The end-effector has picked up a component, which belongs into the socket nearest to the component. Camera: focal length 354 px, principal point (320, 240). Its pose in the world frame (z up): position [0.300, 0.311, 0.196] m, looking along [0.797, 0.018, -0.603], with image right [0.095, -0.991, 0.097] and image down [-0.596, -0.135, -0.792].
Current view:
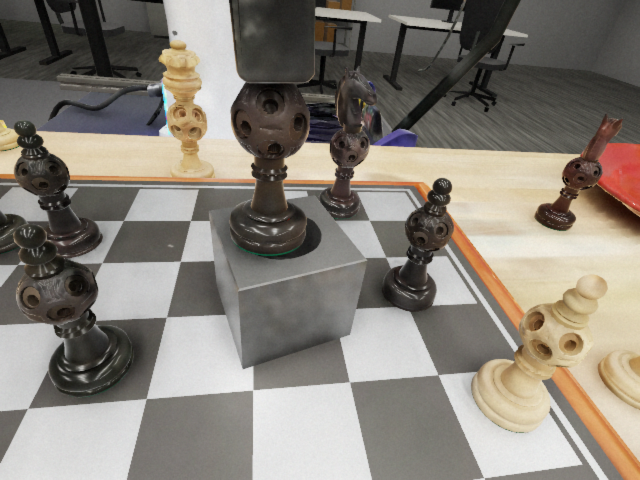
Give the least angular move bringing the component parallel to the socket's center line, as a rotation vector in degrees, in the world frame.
[0, -6, 0]
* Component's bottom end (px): (267, 236)
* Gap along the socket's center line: 0.9 mm
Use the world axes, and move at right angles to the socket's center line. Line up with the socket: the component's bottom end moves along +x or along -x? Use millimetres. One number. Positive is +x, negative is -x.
5.0
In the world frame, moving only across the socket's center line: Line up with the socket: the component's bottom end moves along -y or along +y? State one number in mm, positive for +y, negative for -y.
-4.1
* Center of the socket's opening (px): (280, 232)
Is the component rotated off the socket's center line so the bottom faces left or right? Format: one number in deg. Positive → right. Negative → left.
-1
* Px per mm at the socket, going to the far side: 1.4
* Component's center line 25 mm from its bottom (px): (270, 178)
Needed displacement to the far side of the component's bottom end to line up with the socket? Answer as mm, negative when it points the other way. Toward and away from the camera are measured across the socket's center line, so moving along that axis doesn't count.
4.1
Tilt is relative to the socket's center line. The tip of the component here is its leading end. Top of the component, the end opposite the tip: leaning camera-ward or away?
Away
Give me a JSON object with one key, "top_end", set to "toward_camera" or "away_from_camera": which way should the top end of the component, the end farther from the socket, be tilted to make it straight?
{"top_end": "toward_camera"}
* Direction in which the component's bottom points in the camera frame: [-0.11, 0.85, 0.52]
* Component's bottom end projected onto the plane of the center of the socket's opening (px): (267, 238)
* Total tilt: 6 deg
